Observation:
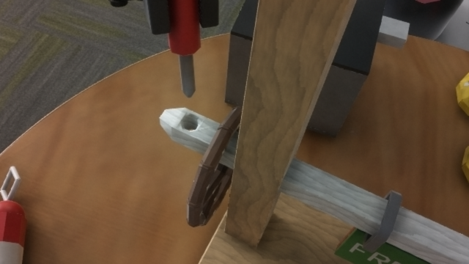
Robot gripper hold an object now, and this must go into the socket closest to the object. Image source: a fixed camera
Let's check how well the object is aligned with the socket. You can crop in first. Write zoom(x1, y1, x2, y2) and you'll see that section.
zoom(130, 40, 250, 160)
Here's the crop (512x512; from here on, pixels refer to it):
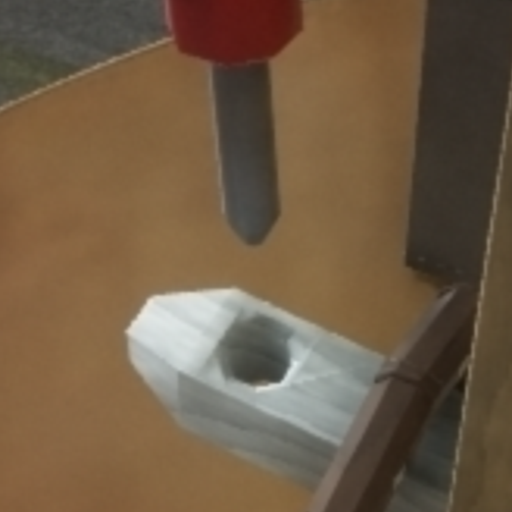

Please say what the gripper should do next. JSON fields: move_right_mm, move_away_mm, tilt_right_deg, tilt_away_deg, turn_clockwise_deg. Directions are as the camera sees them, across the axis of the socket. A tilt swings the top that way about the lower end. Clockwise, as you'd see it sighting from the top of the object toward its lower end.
{"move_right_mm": 0.3, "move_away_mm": -11.4, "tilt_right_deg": 3, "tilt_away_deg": -16, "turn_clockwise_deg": 0}

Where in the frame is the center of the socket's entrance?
[260, 353]

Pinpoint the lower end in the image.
[254, 240]

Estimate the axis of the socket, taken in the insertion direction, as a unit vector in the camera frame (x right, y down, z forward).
[-0.07, 0.52, 0.85]

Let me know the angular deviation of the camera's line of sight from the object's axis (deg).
52.3

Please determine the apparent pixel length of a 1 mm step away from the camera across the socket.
7.6

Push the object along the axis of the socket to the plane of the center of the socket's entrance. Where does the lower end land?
[255, 269]

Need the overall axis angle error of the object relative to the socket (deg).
16.7
